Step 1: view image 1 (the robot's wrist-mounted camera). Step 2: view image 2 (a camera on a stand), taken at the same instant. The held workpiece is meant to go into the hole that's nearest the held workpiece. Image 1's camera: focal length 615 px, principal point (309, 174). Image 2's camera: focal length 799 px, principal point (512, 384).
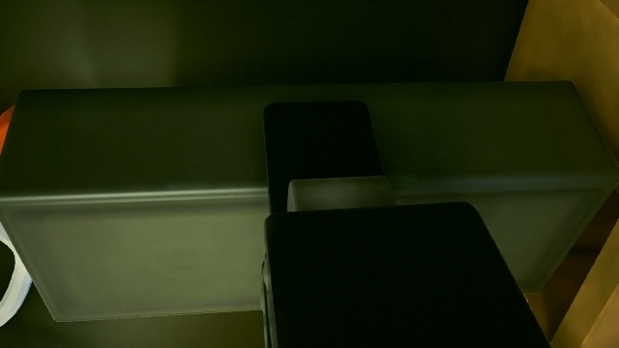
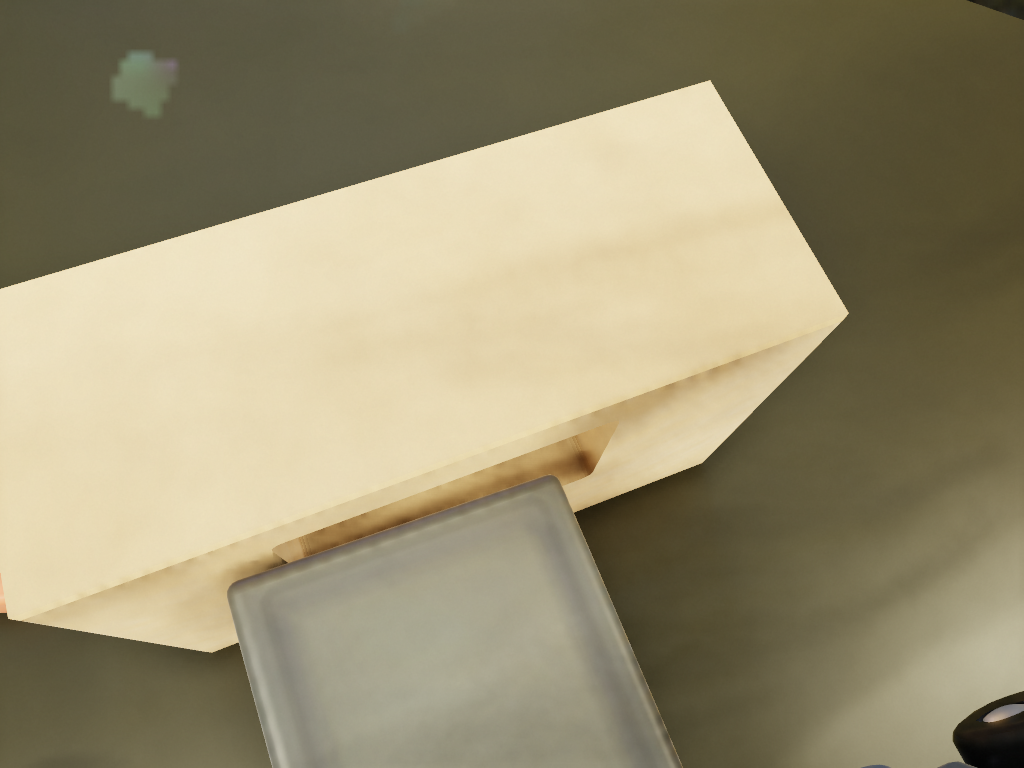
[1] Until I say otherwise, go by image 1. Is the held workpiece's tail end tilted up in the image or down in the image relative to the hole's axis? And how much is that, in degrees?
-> 0°

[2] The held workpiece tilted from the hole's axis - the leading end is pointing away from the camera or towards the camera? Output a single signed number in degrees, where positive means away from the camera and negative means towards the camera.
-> 0

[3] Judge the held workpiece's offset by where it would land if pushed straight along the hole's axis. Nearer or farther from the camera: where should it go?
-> farther

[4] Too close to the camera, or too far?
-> Too close.

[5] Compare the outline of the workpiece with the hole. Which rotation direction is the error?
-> Clockwise

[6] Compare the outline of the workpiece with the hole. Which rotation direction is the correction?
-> Counterclockwise

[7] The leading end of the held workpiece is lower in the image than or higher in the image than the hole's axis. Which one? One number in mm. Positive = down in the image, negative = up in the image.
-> -10.4

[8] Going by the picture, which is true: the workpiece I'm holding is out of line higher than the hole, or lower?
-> higher
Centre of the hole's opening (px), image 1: (555, 233)
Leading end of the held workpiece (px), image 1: (556, 193)
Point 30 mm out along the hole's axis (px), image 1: (444, 238)
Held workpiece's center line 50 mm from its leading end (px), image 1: (362, 200)
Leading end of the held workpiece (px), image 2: (395, 545)
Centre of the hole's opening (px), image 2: (454, 506)
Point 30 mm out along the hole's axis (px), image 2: (524, 693)
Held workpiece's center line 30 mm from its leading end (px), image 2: (460, 733)
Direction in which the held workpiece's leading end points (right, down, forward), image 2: [-0.37, -0.87, 0.32]
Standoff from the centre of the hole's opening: 1.7 mm
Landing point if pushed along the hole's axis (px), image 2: (391, 535)
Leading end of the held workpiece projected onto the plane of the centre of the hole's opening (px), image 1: (562, 192)

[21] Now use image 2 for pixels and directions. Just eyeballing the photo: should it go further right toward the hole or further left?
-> It should go further right.

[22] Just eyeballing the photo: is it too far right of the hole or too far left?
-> It's too far left.
